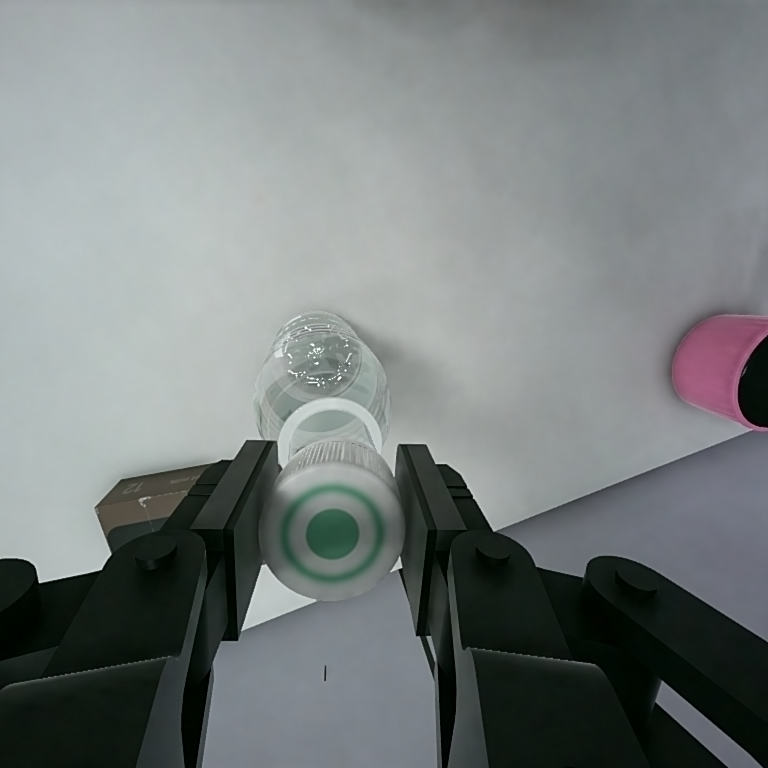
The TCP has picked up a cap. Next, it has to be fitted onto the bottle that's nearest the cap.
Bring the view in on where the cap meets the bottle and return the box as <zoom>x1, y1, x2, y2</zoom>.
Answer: <zoom>200, 370, 440, 610</zoom>
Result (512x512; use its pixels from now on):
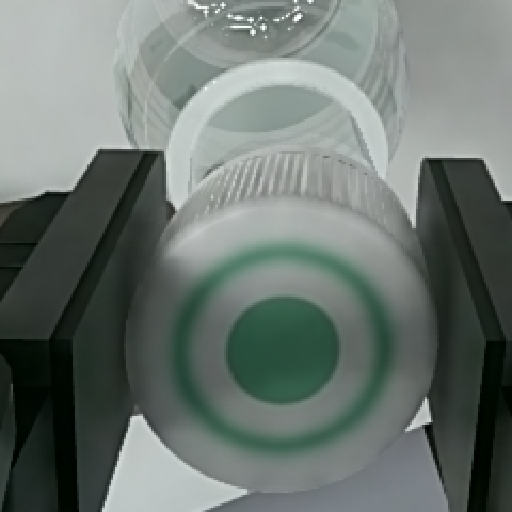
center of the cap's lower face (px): [292, 268]
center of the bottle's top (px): [289, 226]
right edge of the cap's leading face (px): [418, 248]
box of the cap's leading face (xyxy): [162, 144, 418, 389]
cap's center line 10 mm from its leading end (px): [288, 306]
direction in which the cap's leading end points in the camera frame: [-0.08, -0.11, 0.99]
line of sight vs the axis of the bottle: 28.6 degrees
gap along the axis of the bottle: 7 mm
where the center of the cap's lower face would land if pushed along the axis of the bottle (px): [287, 239]

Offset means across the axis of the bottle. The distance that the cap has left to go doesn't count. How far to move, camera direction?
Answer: 2 mm toward the camera.

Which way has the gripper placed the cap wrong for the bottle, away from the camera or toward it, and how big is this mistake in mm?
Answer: Away from the camera, 2 mm.

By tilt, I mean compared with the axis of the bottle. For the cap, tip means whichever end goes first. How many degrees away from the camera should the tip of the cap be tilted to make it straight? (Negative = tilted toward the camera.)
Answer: -9.9°

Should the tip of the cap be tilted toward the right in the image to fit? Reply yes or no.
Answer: no

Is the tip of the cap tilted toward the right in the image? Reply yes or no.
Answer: yes
